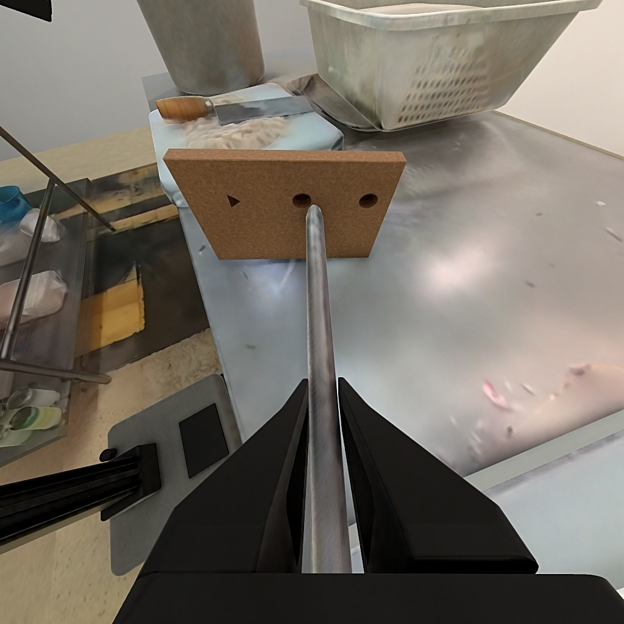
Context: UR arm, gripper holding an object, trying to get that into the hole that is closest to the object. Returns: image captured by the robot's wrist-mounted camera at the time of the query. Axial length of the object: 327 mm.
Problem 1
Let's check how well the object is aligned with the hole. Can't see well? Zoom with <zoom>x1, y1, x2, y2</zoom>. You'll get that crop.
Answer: <zoom>240, 160, 350, 270</zoom>
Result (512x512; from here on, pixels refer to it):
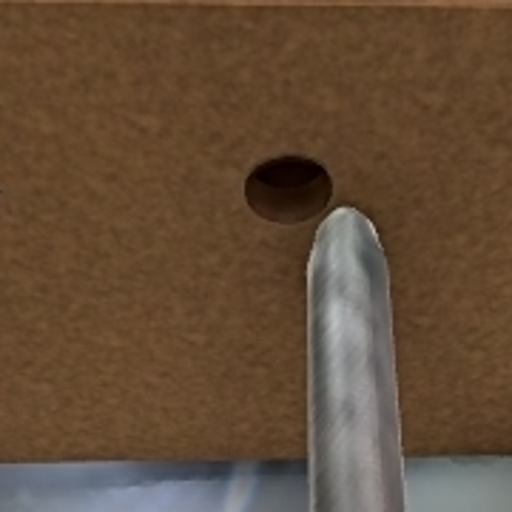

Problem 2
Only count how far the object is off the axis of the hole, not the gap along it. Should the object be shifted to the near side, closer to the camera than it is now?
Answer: No

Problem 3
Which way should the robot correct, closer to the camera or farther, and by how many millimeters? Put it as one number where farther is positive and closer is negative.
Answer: +4.9 mm

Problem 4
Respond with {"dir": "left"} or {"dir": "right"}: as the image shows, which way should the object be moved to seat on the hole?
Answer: {"dir": "left"}

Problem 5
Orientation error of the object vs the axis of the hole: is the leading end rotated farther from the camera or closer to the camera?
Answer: Closer

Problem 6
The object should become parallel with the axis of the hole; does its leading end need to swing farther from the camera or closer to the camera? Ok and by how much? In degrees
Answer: 4 degrees farther
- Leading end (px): [344, 217]
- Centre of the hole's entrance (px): [288, 191]
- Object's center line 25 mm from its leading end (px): [350, 315]
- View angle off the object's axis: 38 degrees
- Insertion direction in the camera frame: [-0.05, -0.88, 0.47]
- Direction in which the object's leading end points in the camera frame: [-0.03, -0.91, 0.40]
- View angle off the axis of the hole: 32 degrees
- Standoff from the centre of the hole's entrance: 17.2 mm
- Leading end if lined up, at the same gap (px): [290, 245]
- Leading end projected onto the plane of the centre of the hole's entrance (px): [340, 162]
